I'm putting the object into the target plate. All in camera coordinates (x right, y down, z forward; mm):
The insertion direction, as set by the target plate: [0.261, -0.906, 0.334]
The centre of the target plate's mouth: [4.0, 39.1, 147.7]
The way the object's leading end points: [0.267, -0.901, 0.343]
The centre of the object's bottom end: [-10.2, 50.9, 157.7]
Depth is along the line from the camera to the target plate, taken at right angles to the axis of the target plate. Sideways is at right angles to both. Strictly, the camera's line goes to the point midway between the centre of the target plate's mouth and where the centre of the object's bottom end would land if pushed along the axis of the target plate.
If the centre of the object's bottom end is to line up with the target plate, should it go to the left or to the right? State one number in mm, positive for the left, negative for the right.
-11
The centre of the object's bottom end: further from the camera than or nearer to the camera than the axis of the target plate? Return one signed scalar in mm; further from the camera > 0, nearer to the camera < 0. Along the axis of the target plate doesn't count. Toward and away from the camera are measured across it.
+14
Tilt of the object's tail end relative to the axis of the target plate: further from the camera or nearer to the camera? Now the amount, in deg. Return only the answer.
1 degree nearer
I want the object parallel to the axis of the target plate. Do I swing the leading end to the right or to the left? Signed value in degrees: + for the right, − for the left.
0
